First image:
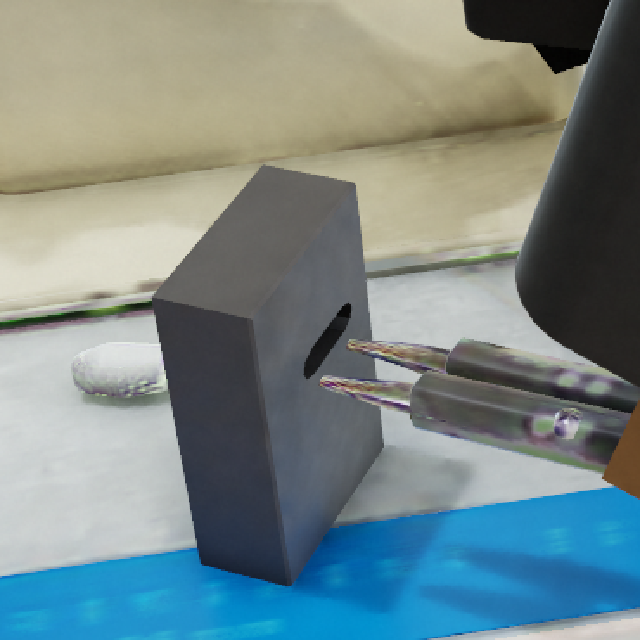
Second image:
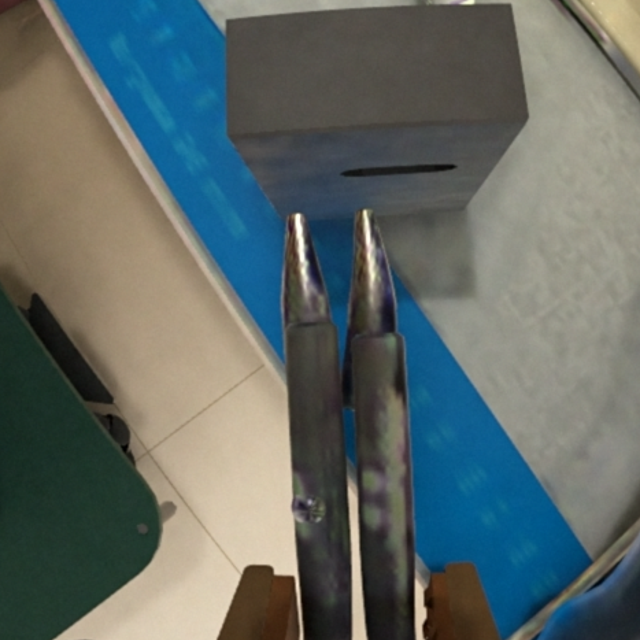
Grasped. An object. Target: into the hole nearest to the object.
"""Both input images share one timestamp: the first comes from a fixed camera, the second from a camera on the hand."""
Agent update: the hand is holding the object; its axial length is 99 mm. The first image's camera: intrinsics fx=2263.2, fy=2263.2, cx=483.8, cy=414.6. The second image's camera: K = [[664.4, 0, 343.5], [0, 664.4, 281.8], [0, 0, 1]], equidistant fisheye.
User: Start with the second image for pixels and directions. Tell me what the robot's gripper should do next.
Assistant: Shift the object 11 mm right and 6 mm away from the camera. Then push it straight in.
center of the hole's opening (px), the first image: x=328, y=340
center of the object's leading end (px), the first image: x=334, y=361
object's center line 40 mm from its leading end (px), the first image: x=570, y=416
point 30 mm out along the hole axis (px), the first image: x=496, y=377
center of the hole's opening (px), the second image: x=398, y=170
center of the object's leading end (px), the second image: x=330, y=210
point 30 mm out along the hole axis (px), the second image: x=412, y=365
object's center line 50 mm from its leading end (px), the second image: x=349, y=553
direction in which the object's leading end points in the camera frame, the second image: [-0.06, -0.99, 0.09]
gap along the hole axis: 7 mm
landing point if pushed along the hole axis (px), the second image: x=327, y=165
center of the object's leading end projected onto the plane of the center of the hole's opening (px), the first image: x=296, y=353

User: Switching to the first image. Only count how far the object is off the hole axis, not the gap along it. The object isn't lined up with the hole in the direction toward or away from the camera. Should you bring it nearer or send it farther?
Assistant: Farther

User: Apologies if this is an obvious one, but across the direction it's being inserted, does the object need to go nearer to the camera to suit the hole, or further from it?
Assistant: further
